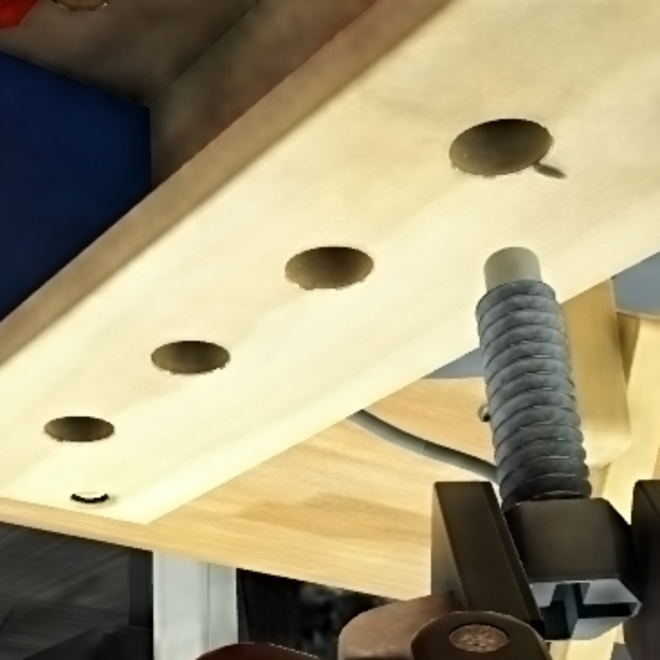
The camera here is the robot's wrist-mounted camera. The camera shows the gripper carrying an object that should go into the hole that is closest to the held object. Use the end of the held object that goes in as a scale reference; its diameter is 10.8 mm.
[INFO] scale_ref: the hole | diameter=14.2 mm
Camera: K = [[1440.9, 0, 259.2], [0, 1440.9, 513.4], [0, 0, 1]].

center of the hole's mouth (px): (500, 149)
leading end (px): (510, 262)
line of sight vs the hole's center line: 57 deg
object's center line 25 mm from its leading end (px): (534, 421)
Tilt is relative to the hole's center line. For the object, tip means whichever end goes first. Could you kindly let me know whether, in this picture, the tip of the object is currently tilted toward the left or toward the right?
The tip is tilted toward the left.
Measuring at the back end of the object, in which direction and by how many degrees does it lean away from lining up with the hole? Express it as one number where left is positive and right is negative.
-2°
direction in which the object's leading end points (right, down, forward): [-0.03, -0.87, 0.49]
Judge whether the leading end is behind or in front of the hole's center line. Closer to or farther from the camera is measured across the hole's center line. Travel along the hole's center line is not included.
in front
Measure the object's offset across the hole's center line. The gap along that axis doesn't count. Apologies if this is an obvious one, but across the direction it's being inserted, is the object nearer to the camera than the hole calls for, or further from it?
nearer
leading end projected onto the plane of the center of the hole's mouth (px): (496, 127)
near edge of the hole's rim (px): (497, 120)
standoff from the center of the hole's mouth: 21 mm
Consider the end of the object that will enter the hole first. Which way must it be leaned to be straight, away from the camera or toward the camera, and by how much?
Toward the camera, 10°
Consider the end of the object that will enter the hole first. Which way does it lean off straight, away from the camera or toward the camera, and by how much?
Away from the camera, 10°
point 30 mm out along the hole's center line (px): (520, 341)
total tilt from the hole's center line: 10 deg
